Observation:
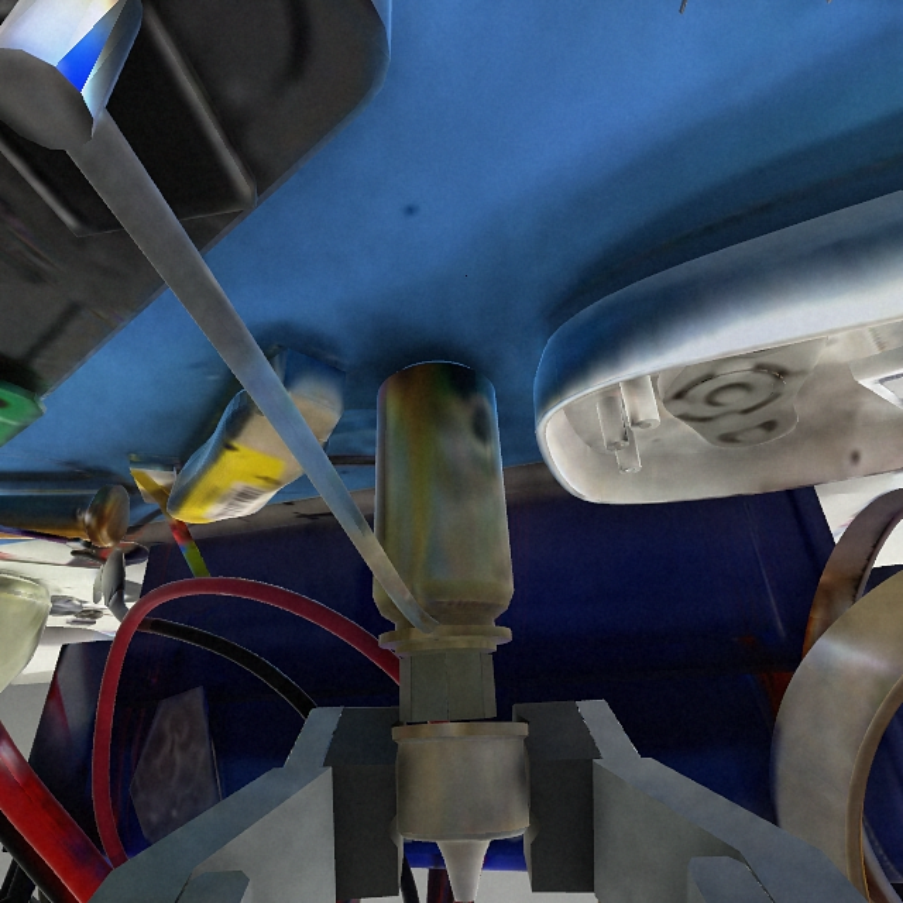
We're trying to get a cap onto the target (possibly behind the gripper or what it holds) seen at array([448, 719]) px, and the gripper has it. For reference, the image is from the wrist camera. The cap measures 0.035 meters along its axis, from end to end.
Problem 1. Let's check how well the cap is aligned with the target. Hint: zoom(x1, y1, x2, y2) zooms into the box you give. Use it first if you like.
zoom(310, 603, 610, 903)
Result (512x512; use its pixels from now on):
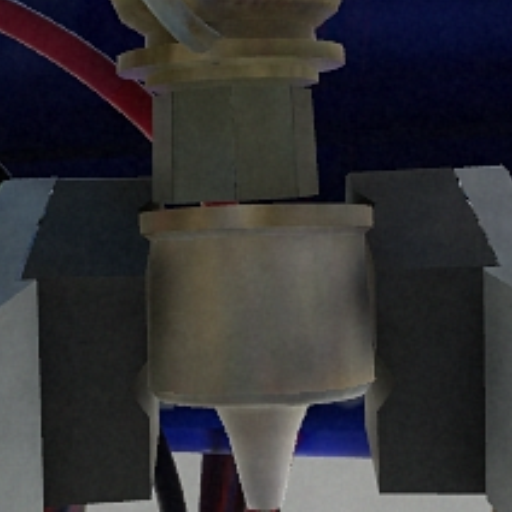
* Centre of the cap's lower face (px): (255, 211)
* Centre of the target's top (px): (236, 198)
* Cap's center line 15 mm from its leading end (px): (262, 434)
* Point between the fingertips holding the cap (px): (255, 237)
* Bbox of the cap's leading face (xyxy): [139, 203, 372, 218]
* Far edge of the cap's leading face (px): (254, 217)
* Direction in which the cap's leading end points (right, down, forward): [-0.03, -0.86, 0.52]
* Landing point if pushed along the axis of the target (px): (255, 196)
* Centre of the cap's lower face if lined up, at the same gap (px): (236, 213)
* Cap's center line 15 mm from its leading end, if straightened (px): (265, 430)
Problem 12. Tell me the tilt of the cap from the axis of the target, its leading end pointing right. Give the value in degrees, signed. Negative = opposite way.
1
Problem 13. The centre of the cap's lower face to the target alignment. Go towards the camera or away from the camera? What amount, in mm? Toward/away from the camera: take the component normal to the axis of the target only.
Can't tell exactly from this view: probably between 20 mm towards and 7 mm away. A closer look or another angle would help.
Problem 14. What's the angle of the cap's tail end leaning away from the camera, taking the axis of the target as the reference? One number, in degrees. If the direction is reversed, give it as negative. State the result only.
-5
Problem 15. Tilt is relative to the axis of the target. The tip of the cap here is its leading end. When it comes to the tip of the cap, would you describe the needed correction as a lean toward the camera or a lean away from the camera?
Toward
